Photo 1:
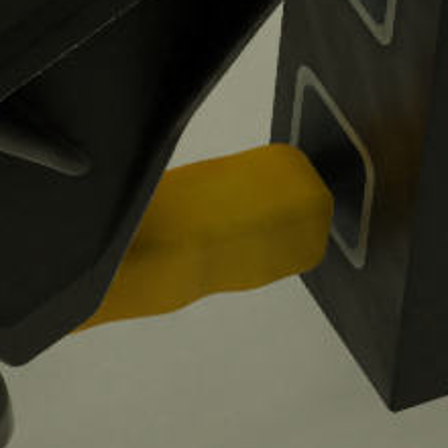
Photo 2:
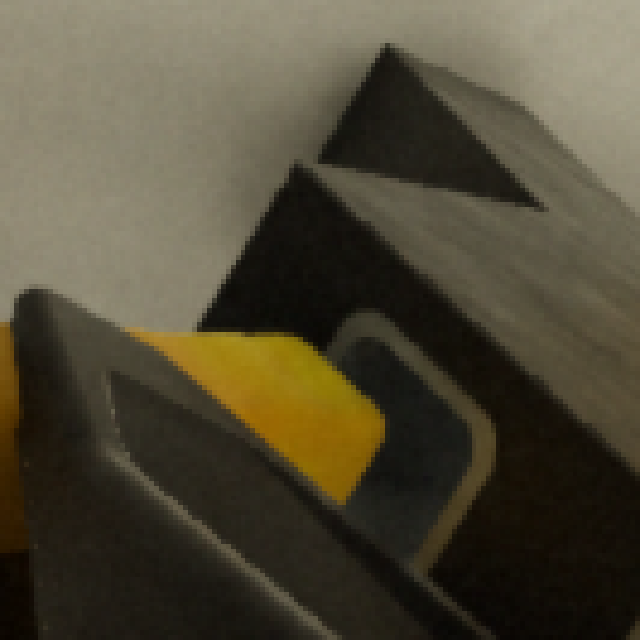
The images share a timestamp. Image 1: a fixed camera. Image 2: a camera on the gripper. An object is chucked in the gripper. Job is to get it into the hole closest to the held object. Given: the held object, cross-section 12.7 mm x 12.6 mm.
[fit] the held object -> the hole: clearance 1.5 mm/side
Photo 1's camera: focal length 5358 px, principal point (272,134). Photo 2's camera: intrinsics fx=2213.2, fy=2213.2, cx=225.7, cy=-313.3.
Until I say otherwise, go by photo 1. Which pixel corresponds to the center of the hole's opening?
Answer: (330,166)

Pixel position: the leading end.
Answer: (315,202)

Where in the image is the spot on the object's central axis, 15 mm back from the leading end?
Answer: (198,231)

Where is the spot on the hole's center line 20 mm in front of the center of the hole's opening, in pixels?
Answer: (172,215)

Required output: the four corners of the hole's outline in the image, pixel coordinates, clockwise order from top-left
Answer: (305,73), (368,163), (356,259), (294,169)

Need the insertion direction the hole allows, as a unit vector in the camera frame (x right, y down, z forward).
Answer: [0.89, -0.27, 0.36]

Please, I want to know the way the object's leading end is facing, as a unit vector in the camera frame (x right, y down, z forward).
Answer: [0.89, -0.21, 0.41]

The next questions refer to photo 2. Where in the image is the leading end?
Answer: (324,433)

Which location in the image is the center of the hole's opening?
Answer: (376,457)

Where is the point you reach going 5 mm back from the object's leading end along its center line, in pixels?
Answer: (291,434)

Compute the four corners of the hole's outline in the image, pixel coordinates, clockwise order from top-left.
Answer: (363,322), (486,441), (389,598), (273,472)

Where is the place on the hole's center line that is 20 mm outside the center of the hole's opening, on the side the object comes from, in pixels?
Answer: (226,449)

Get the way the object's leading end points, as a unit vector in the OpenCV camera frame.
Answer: [0.57, 0.25, 0.78]

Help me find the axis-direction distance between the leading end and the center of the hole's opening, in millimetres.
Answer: 2.1

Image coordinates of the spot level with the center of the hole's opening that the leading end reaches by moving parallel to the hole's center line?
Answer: (338,434)

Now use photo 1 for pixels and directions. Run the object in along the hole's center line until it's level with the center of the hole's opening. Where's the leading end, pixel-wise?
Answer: (331,197)

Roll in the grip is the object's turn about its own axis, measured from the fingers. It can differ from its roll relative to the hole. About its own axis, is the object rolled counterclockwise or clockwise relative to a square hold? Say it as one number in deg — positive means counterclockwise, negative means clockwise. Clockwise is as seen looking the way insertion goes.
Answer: 6

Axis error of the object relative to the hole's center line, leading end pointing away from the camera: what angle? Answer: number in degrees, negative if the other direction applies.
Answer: 3

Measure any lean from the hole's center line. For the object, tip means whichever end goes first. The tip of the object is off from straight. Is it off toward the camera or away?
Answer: away

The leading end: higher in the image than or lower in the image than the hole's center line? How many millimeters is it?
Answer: 3.4 mm lower

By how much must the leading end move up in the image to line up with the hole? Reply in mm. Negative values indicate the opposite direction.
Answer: 3.4

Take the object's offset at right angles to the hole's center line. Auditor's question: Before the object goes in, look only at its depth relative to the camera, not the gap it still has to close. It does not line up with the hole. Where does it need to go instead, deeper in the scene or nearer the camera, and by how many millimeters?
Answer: Nearer the camera, 2.6 mm

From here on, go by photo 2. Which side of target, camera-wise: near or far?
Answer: Far.

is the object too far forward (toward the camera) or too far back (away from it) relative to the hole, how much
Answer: too far back, 4.0 mm
